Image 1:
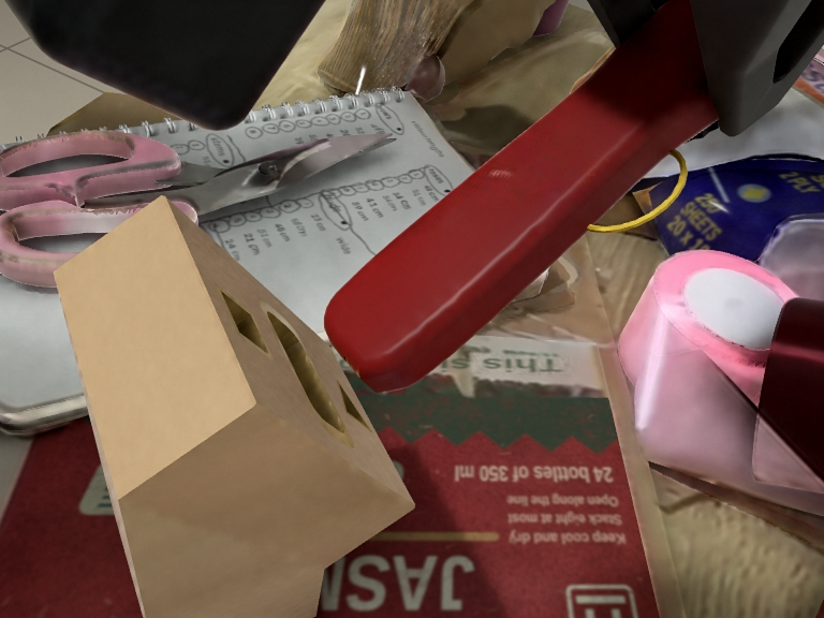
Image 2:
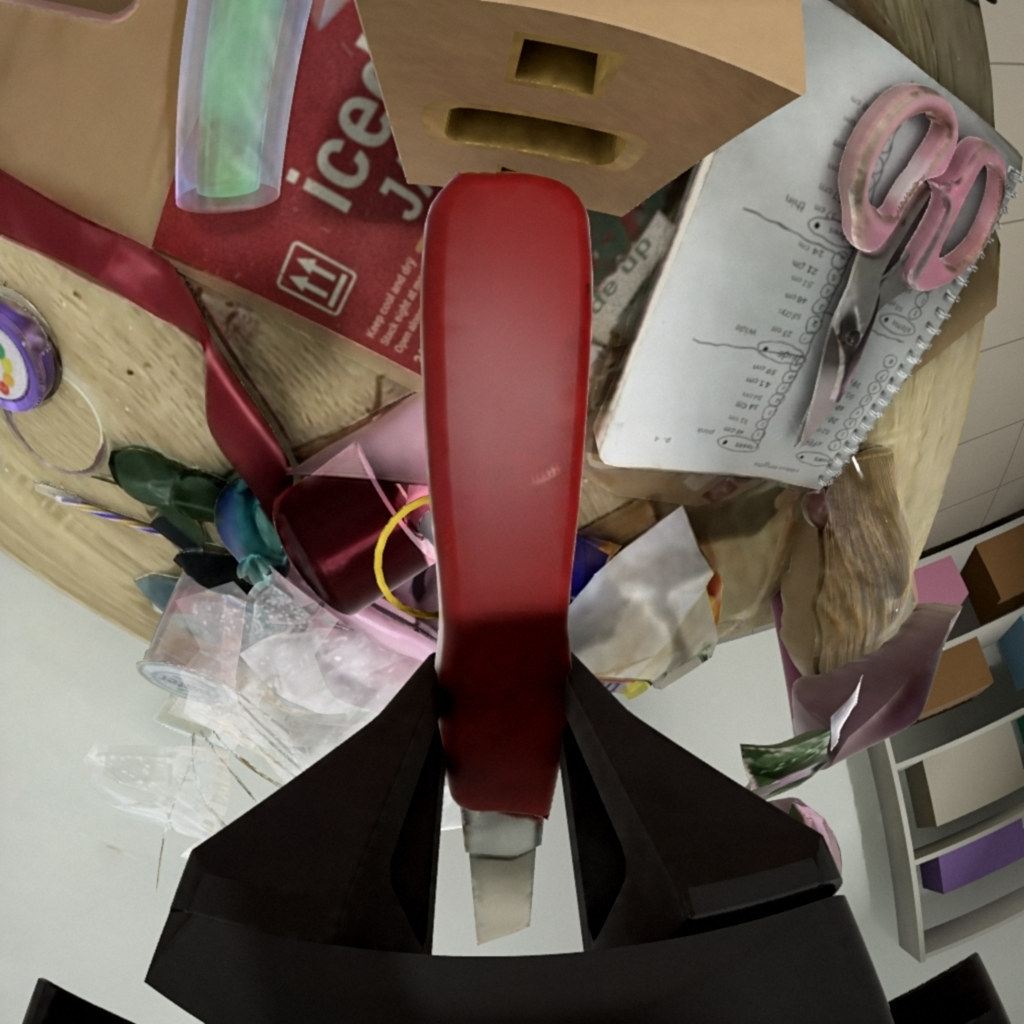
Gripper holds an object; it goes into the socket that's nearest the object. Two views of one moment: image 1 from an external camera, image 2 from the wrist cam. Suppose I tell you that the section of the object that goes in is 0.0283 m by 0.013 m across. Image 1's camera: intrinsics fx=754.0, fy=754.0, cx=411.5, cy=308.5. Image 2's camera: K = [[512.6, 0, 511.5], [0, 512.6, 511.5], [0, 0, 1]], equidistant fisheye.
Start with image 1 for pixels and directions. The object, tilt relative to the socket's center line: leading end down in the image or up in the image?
Down

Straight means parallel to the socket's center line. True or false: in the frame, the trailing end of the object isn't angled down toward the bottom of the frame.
True

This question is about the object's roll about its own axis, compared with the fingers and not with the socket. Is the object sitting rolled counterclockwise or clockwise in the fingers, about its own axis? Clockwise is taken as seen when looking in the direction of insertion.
Clockwise

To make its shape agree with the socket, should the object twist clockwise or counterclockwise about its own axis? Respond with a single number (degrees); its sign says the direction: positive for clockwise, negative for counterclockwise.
-7

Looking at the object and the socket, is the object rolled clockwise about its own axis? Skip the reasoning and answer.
Yes

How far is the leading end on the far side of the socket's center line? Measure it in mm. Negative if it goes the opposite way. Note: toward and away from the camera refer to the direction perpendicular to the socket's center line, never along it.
-1.0

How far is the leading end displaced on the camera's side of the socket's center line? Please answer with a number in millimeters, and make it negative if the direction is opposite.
1.0

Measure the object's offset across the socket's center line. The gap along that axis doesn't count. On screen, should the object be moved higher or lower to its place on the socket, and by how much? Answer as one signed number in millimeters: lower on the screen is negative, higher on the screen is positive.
+3.5 mm

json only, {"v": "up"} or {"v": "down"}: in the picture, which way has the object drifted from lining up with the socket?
{"v": "down"}

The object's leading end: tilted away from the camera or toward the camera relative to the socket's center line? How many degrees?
Toward, 3°

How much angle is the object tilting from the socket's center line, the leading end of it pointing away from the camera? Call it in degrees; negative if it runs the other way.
-3
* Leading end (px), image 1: (346, 362)
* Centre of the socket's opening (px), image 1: (305, 371)
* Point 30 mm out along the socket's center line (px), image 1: (419, 292)
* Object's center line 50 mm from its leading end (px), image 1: (521, 208)
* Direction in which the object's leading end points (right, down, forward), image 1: [-0.75, 0.66, -0.01]
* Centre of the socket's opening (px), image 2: (533, 136)
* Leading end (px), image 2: (506, 178)
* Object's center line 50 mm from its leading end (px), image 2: (503, 461)
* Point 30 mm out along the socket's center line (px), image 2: (509, 296)
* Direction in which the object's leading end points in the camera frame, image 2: [0.01, -0.96, -0.28]
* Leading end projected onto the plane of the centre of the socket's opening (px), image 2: (513, 135)
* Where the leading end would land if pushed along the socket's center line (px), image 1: (313, 384)

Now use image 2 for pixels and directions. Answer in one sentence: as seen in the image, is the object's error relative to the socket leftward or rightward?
Its error is leftward.
